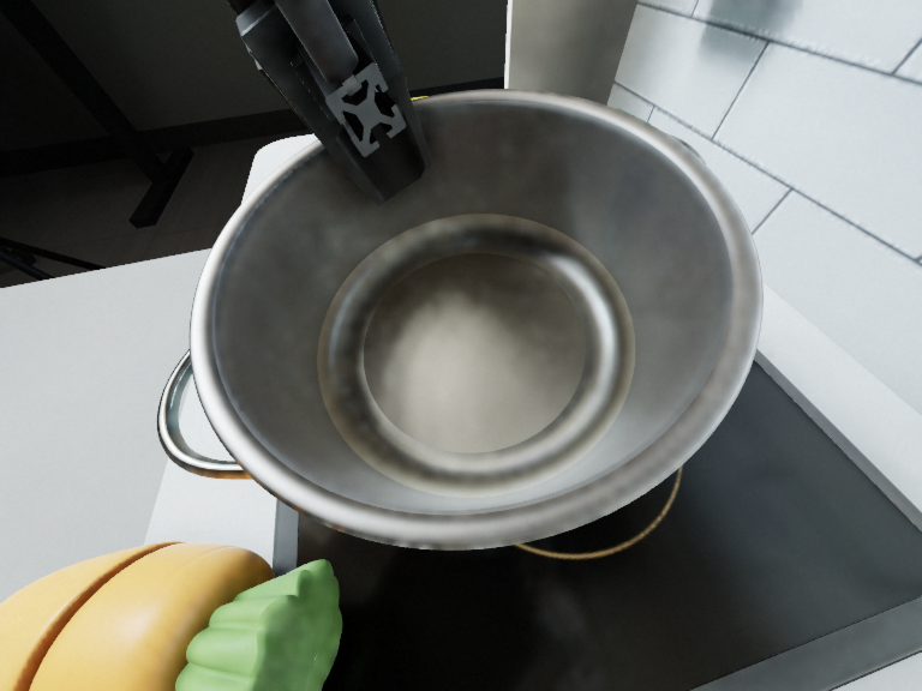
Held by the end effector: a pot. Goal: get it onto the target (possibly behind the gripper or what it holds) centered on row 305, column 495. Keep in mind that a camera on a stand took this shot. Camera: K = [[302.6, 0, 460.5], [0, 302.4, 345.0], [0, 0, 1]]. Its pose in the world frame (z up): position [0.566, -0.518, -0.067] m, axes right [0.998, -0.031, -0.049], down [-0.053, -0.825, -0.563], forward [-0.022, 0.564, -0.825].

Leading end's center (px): (470, 338)
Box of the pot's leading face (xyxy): [346, 242, 604, 475]
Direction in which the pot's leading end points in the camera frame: [0.11, 0.44, 0.89]
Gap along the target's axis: 16 mm
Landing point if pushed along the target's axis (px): (471, 359)
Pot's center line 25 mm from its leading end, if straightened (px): (468, 291)
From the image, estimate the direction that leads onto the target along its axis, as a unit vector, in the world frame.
[0.00, 0.00, -1.00]
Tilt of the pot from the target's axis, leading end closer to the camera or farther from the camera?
Farther
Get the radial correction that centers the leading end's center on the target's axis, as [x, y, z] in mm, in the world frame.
[13.3, 29.8, 0.0]
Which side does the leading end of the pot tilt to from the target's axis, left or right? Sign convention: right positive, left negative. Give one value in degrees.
+3.2
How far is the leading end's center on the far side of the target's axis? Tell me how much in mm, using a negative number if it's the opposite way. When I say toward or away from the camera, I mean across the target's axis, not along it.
-31
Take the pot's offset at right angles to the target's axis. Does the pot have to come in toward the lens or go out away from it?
out
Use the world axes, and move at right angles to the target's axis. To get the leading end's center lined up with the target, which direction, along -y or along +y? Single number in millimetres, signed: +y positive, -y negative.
+30
